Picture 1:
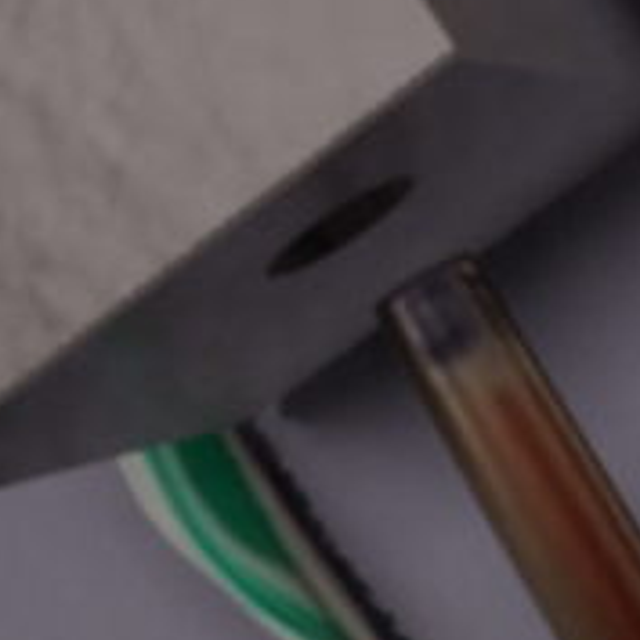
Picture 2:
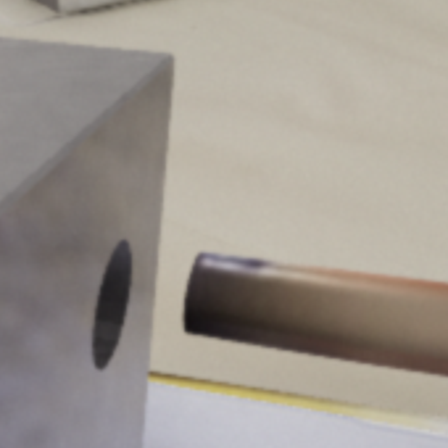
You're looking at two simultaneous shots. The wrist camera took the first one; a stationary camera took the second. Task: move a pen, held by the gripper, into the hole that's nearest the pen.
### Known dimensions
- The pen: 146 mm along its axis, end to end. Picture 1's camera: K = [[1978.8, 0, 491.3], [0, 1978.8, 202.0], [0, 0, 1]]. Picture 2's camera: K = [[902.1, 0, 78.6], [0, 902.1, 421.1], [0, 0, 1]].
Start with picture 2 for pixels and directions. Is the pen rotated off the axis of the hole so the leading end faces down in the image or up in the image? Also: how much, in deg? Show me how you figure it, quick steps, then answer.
Leading end at [193, 292]
20 mm back along its center line: [386, 319]
If it were straight, that would be at [385, 323]
The difference has a component of 3.3 px up in the image
At about 9.97 px/mm, that's 3.3 / 9.97 = 0.3 mm
Its back end leans asin(0.3 / 20) = 1° that way, so its leading end points down in the image
Answer: 1° down
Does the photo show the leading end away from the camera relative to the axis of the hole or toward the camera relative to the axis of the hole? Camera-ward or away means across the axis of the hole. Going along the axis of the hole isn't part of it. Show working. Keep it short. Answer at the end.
Picture 2: leading end at [193, 292], hole at [113, 305]
Picture 1: leading end at [421, 281], hole at [341, 227]
Let g be the gap along the axis, d the offset away from picture 2's camera, and s the offset downward in picture 2
s ≈ -2.7 mm
In picture 2 it looks 8.2 mm out along the axis: 0.97 g + 0.22 d = 8.2
In picture 1 it looks 3.1 mm across the axis (right is positive): 1.0 d - 0.09 s = 3.1
Solving: g = 7.8 mm, d = 2.9 mm
Answer: away
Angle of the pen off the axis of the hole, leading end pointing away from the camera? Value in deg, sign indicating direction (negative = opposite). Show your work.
If it were straight, the pen would be seen about 82° from end-on
It's seen about 80° from end-on
Its back end leans 82 - 80 = 2° toward the camera, so its leading end points away from the camera
Answer: 2
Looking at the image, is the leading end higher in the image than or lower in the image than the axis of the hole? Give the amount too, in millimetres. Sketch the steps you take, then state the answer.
Leading end at [193, 292], hole at [113, 305]
Gap along the axis ≈ 7.8 mm
Pushed straight in, it lands at [123, 281]
Its miss has a component of 25.5 px up in the image
Scale that way ≈ 9.34 px/mm
Offset = 25.5 / 9.34 = 2.7 mm
Answer: 2.7 mm higher
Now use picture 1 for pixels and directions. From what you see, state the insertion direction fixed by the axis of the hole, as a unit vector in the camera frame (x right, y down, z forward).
[-0.54, -0.82, 0.18]
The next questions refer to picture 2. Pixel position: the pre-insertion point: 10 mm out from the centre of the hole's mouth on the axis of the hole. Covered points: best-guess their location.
[205, 320]
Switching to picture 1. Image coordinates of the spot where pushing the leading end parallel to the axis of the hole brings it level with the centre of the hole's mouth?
[370, 201]
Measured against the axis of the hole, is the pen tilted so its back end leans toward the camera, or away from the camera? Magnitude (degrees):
1° toward
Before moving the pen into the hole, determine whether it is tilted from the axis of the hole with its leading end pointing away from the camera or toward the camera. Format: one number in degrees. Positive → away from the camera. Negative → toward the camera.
1
